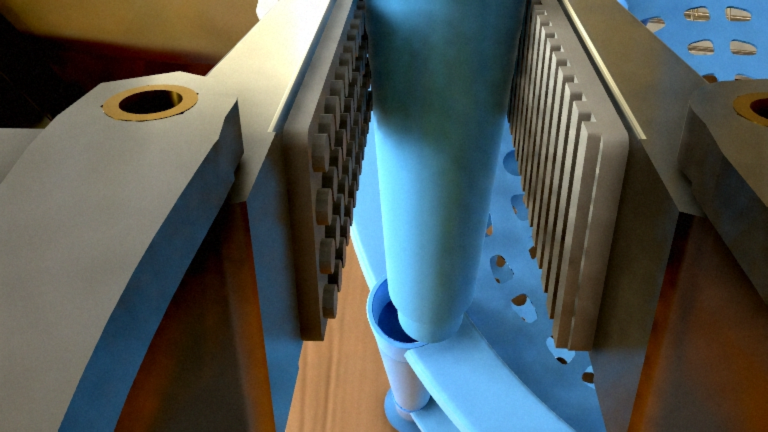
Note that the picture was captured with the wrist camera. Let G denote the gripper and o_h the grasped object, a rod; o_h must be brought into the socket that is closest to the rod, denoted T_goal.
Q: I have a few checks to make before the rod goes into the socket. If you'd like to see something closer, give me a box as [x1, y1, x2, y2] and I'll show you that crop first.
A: [310, 192, 550, 432]
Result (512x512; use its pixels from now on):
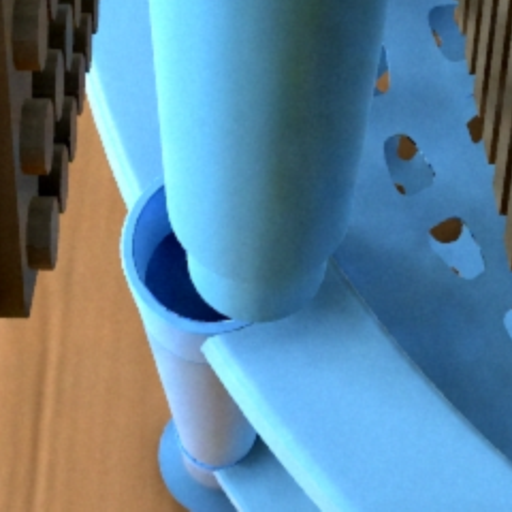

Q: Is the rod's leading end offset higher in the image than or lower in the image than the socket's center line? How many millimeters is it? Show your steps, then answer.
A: Leading end at (256, 258), socket at (210, 245)
Gap along the axis ≈ 3.9 mm
Pushed straight in, it lands at (256, 265)
Its miss has a component of 20.2 px toward the bottom of the picture
Scale that way ≈ 7.78 px/mm
Offset = 20.2 / 7.78 = 2.6 mm
Final answer: lower, 2.6 mm

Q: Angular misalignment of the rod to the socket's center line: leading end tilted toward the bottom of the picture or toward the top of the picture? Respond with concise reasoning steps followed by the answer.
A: Leading end at (256, 258)
50 mm back along its center line: (265, 61)
If it were straight, that would be at (267, 151)
The difference has a component of 92.2 px toward the top of the picture
At about 10.07 px/mm, that's 92.2 / 10.07 = 9.2 mm
Its top leans asin(9.2 / 50) = 11° that way, so its leading end points toward the bottom of the picture
Final answer: down

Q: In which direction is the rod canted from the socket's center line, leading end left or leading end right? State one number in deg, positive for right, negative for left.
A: 0

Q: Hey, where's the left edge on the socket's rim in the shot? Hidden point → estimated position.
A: (133, 245)

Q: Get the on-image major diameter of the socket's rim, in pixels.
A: 153 px

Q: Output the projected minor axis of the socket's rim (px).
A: 149 px

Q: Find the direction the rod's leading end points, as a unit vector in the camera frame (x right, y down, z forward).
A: [0.04, 0.50, 0.87]
